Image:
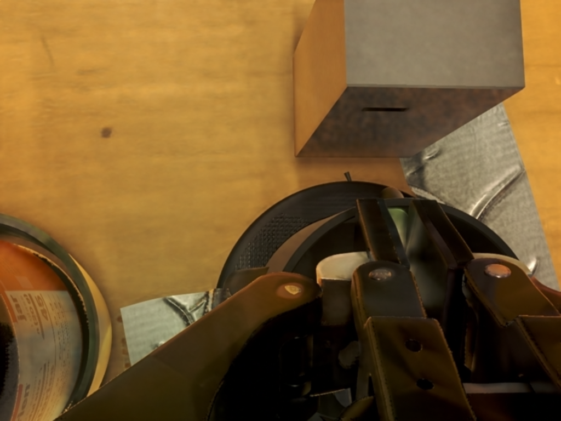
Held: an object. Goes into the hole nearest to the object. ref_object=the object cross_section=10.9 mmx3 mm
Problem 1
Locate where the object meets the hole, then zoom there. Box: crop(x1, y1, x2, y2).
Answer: crop(310, 60, 480, 230)
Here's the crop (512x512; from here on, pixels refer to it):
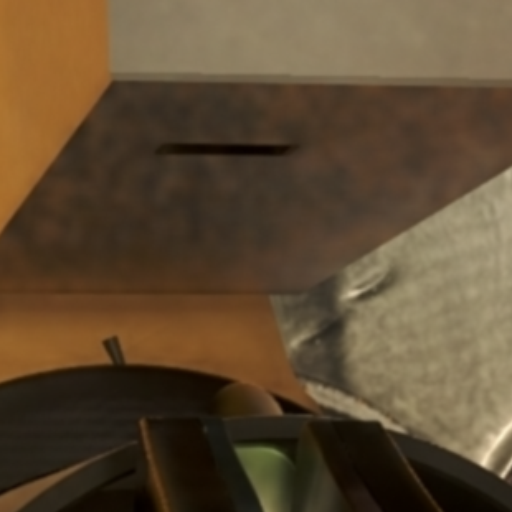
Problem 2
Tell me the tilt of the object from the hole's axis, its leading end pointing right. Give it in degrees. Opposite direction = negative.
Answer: 0
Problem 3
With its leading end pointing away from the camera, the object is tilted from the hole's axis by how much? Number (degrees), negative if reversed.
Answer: 0
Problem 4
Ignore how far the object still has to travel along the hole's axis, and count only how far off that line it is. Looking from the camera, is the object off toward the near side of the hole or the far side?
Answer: Near side
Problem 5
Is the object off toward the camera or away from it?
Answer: toward
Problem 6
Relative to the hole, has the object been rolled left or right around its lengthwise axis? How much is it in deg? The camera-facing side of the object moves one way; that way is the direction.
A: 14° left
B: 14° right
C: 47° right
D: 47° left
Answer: A
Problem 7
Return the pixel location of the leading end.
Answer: [242, 444]
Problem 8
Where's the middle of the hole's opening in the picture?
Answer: [226, 149]
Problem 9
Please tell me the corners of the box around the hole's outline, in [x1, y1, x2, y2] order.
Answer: [160, 143, 293, 155]
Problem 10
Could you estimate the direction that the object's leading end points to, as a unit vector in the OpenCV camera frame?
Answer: [-0.01, -0.99, 0.10]
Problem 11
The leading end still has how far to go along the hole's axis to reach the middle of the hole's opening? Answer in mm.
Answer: 27.9 mm
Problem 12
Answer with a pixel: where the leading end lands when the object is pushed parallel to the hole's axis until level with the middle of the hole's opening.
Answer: [231, 139]
